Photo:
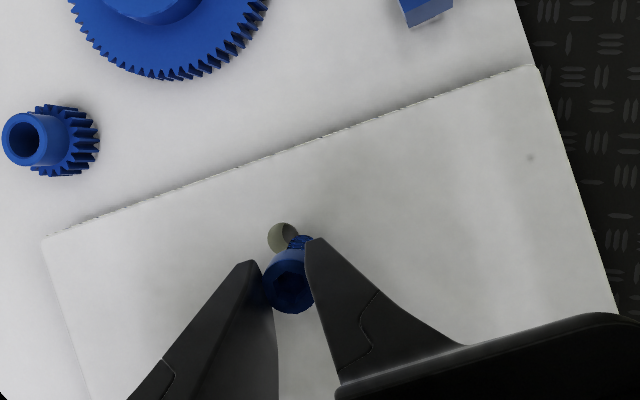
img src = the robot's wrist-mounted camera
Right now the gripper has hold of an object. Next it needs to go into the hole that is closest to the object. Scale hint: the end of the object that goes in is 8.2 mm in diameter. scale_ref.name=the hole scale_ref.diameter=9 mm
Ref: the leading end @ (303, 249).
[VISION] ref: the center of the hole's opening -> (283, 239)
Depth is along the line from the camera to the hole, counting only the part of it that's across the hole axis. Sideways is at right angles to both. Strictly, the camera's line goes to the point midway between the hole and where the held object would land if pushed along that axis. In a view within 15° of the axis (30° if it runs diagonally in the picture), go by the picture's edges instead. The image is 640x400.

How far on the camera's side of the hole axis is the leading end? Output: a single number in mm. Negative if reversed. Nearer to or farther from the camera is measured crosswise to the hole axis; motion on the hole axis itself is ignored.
+4

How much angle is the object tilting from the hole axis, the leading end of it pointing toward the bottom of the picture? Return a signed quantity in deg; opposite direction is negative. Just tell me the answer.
-11

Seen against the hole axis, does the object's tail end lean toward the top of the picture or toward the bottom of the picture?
down

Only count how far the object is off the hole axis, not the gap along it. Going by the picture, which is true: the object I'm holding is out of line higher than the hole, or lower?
lower

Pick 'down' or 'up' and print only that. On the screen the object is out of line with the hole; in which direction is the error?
down

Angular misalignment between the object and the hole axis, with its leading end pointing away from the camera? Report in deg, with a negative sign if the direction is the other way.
+3

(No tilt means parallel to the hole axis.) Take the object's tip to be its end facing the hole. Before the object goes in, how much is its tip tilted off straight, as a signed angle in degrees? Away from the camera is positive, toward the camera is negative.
+3°

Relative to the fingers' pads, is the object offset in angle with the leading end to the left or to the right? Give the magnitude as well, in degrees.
right, 3°

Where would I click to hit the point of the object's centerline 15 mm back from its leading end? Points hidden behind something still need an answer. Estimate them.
(296, 267)

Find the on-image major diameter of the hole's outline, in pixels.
33 px

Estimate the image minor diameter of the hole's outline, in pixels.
31 px

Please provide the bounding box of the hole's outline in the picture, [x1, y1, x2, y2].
[267, 222, 299, 255]

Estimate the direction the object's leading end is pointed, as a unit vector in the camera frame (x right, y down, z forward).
[0.07, -0.21, 0.97]

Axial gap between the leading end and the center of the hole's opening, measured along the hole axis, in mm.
2 mm

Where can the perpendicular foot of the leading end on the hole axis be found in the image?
(281, 240)

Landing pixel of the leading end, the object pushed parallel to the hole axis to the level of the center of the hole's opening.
(305, 247)
